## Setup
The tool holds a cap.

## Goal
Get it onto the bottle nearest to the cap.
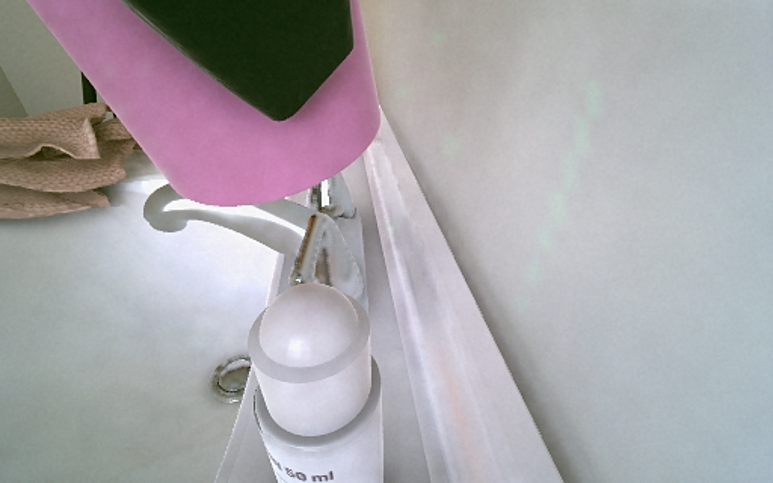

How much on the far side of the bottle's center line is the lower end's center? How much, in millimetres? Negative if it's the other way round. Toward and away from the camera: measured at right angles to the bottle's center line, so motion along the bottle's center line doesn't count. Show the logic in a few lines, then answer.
Lower end at (276, 135), bottle at (305, 296)
Gap along the axis ≈ 38.0 mm
Pushed straight on, it lands at (304, 296)
Its miss has a component of 0.6 px away from the camera
Scale that way ≈ 2.87 px/mm
Offset = 0.6 / 2.87 = 0.2 mm
Answer: +0.2
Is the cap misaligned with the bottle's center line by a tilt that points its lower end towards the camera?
No
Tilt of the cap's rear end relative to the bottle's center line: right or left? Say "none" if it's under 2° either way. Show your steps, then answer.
Lower end at (276, 135)
10 mm back along its center line: (250, 76)
If it were straight, that would be at (265, 71)
The difference has a component of 15.7 px left
At about 6.83 px/mm, that's 15.7 / 6.83 = 2.3 mm
Its rear end leans asin(2.3 / 10) = 13° that way, so its lower end points right
Answer: Left
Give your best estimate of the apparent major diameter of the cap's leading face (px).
221 px
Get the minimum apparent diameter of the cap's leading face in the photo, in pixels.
104 px
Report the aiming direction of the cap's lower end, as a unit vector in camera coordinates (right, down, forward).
[0.15, 0.66, 0.74]
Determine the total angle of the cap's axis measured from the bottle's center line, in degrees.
17°
